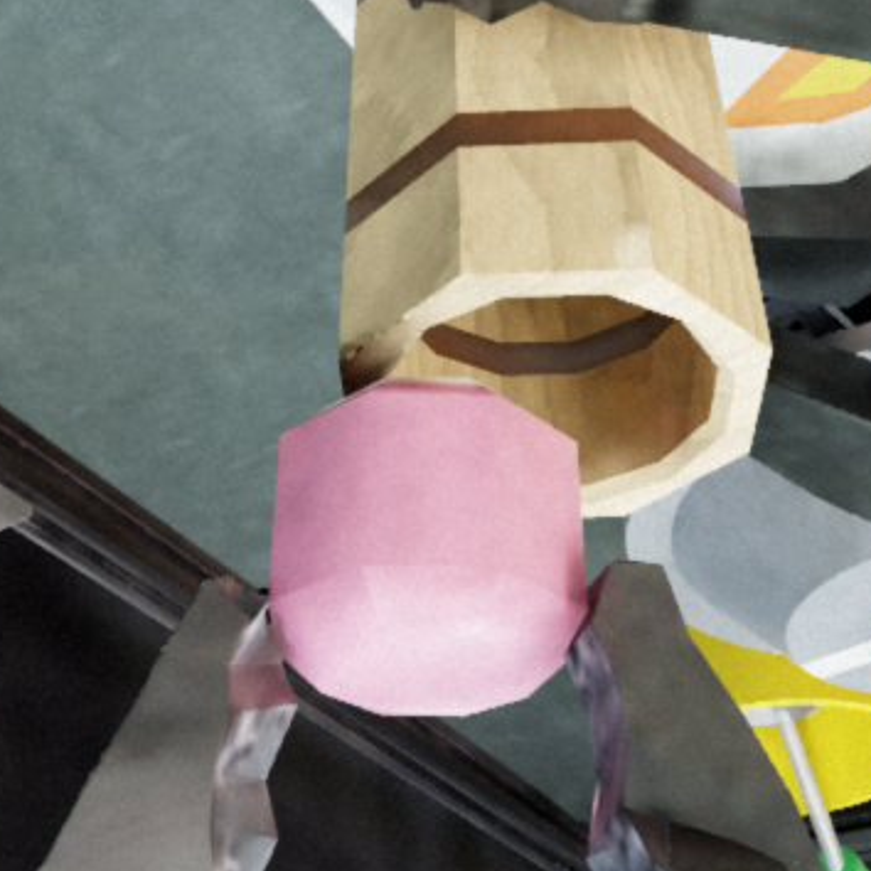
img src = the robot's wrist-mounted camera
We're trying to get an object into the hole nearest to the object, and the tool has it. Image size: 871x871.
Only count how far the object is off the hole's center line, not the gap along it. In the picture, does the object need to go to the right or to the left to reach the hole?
It needs to go to the right.

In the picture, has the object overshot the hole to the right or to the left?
It has overshot to the left.

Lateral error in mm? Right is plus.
-12.3 mm

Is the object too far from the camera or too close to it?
Too close to the camera, by 6.9 mm.

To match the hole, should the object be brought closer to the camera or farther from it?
Farther

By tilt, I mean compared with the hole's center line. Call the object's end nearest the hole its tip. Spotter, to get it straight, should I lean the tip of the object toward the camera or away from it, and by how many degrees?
Away from the camera, 6°

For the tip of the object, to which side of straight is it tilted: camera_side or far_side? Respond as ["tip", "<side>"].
["tip", "camera_side"]
